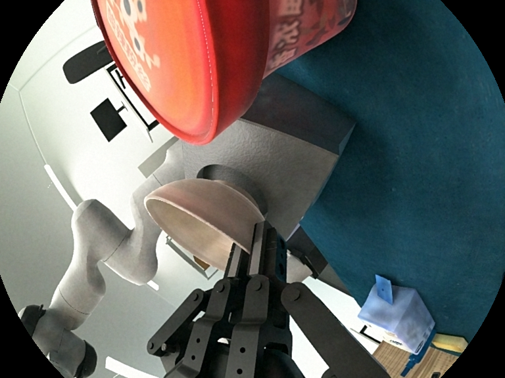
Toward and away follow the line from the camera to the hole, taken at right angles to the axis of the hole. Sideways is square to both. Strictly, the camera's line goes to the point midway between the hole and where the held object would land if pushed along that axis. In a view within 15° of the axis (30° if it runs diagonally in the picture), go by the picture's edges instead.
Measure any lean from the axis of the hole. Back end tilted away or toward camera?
away
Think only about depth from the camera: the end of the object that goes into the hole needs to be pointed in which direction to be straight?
Away from the camera
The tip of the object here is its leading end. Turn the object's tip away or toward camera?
away
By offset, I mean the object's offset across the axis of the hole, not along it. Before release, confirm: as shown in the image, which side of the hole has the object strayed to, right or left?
Right
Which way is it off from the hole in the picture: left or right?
Right
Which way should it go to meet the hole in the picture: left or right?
Left
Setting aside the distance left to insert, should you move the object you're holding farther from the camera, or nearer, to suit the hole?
Farther
